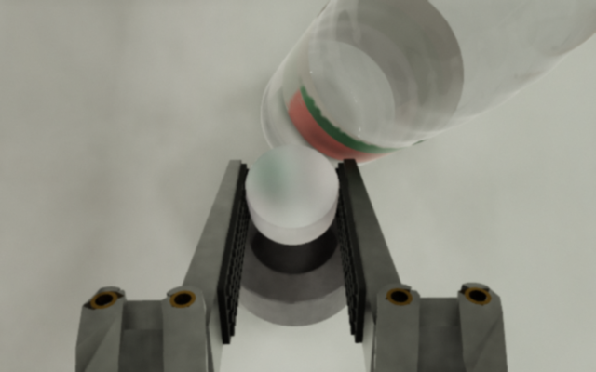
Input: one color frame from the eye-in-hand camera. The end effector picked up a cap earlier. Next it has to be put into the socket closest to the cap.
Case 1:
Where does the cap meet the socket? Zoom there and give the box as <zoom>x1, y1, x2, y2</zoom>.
<zoom>200, 120, 390, 310</zoom>
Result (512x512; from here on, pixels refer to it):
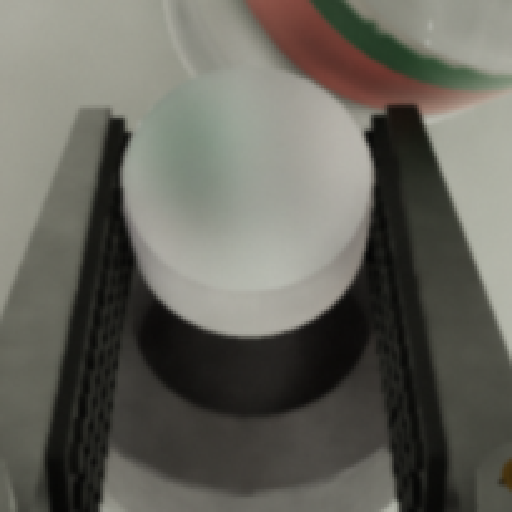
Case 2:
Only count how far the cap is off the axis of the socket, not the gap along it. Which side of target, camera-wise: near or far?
Far.
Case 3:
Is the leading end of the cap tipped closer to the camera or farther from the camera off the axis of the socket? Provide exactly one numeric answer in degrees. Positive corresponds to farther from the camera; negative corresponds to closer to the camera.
+12
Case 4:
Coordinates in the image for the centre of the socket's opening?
[252, 306]
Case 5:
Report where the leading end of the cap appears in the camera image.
[249, 229]
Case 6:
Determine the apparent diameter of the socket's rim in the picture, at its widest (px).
243 px
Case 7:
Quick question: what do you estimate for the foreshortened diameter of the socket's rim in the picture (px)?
208 px
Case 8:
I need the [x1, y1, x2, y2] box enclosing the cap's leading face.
[134, 126, 365, 340]
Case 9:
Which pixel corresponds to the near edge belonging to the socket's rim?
[257, 416]
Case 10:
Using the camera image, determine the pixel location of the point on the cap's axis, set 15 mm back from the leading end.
[248, 185]
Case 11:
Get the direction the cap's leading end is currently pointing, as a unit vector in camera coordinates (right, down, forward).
[0.00, 0.42, 0.91]
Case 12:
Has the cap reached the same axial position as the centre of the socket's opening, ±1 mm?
No
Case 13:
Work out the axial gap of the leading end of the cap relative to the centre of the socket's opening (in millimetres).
17.9 mm
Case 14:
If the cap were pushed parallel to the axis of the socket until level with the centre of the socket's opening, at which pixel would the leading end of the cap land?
[252, 295]
